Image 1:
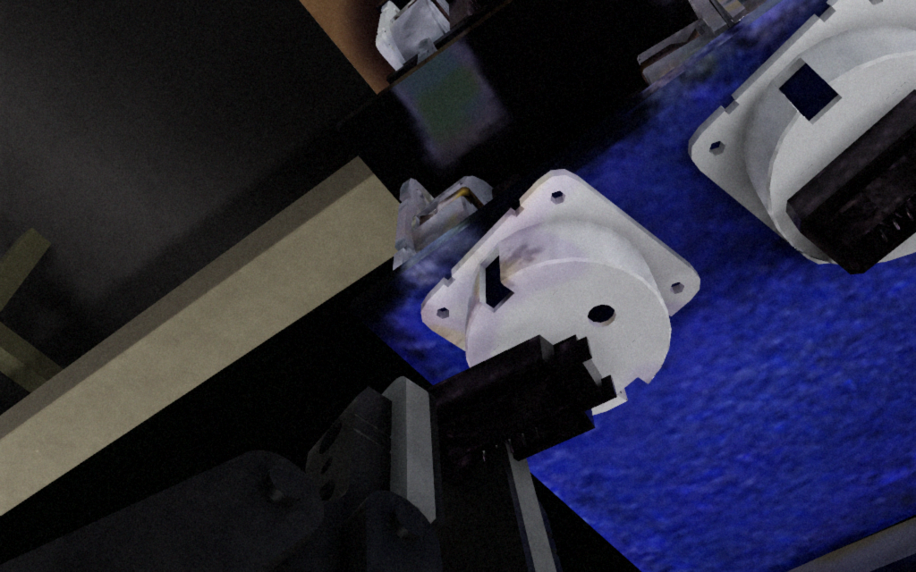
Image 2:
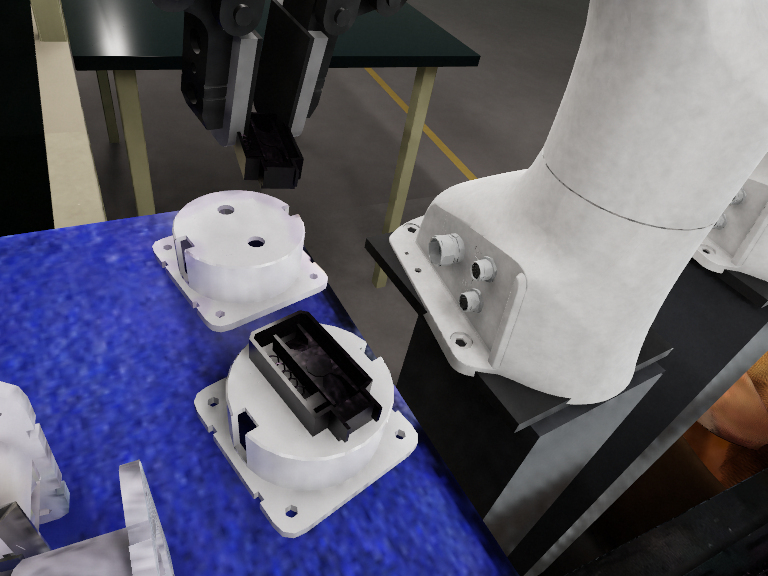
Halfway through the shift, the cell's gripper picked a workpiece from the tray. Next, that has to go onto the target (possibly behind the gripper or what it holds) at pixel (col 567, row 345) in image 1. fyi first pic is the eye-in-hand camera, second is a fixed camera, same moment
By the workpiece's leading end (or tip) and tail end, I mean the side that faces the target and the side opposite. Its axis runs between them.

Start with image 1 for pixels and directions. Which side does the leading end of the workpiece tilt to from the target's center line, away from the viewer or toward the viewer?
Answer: away
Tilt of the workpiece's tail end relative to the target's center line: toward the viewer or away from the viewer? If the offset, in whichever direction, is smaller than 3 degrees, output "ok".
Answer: toward
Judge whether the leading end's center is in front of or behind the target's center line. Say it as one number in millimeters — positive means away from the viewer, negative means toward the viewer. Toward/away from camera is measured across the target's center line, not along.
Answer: -5.1
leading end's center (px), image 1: [506, 395]
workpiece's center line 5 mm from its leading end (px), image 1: [507, 413]
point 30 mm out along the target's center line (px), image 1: [589, 455]
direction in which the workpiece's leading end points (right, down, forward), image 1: [0.01, -0.50, 0.86]
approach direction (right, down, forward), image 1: [-0.01, -0.56, 0.83]
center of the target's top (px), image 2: [240, 225]
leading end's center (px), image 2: [264, 158]
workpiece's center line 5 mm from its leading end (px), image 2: [266, 144]
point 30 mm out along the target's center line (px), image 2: [239, 141]
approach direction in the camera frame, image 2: [-0.17, 0.72, 0.67]
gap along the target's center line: 18.0 mm
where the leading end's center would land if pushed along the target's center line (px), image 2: [263, 205]
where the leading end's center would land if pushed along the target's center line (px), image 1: [501, 334]
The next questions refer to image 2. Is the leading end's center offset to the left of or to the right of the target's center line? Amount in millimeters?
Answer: 7.4 mm right
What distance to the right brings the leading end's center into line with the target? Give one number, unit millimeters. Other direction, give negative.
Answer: -7.4
